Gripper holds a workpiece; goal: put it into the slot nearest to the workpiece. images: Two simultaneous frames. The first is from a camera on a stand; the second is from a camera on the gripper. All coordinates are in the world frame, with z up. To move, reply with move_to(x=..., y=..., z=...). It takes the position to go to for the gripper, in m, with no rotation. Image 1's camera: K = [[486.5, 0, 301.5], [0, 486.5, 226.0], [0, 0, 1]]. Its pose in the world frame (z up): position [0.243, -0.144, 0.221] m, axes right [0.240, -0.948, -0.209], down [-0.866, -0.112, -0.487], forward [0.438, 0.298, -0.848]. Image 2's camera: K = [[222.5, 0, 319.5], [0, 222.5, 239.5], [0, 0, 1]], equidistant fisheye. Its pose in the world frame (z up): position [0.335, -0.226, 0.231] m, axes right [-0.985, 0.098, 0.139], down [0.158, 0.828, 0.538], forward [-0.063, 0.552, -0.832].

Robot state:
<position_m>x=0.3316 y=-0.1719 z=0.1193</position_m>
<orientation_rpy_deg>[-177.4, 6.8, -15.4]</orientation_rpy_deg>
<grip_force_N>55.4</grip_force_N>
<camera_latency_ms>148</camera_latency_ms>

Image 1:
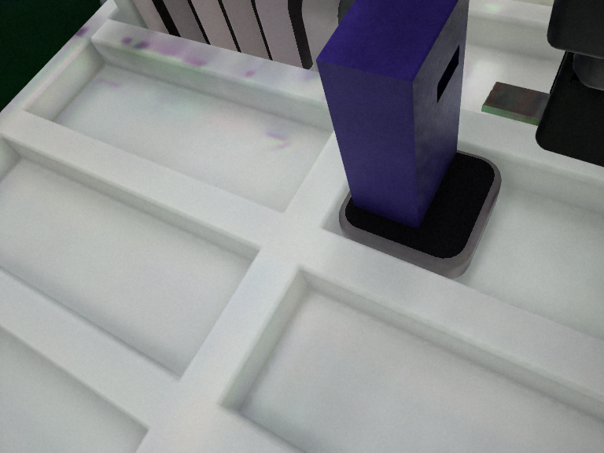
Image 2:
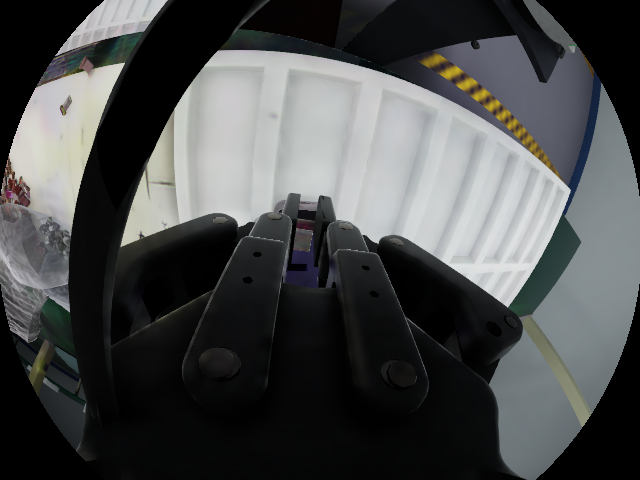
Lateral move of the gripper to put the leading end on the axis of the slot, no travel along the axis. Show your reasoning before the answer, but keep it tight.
Now at x=0.3316 y=-0.1719 z=0.1193
Move by x=0.0021 y=-0.0006 z=0.0022
x: 0.3316 + 0.0021 = 0.3337
y: -0.1719 - 0.0006 = -0.1725
z: 0.1193 + 0.0022 = 0.1215
=> move_to(x=0.3337, y=-0.1725, z=0.1215)
